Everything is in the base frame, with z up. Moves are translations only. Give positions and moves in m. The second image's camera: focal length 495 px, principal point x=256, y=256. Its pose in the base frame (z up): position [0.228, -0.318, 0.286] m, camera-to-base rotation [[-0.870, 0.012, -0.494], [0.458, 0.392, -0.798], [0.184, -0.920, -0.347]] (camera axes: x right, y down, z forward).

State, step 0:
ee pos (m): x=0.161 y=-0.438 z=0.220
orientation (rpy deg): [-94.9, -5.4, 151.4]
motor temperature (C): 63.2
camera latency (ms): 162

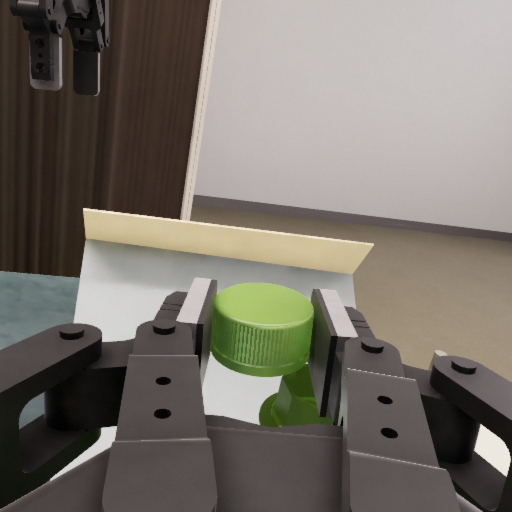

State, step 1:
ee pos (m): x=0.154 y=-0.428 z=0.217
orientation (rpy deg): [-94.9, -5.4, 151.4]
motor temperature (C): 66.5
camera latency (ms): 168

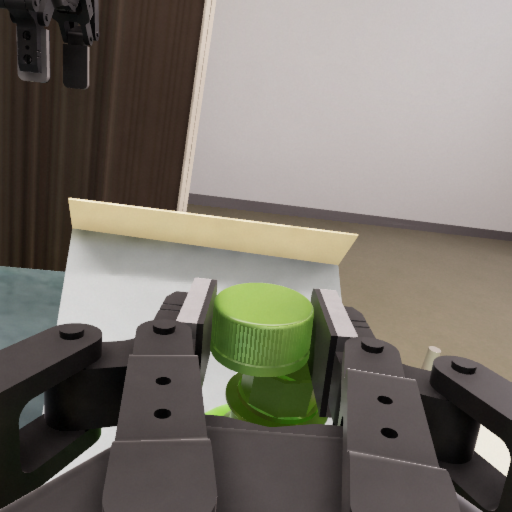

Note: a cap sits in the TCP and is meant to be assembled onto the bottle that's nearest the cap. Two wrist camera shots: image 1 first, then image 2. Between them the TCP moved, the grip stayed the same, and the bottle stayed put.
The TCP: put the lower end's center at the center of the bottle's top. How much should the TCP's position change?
x=-0.009 y=0.003 z=-0.003
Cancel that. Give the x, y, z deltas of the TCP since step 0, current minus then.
x=-0.007 y=0.010 z=-0.003
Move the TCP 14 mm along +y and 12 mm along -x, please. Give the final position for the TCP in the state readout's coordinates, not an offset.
x=0.142 y=-0.414 z=0.217
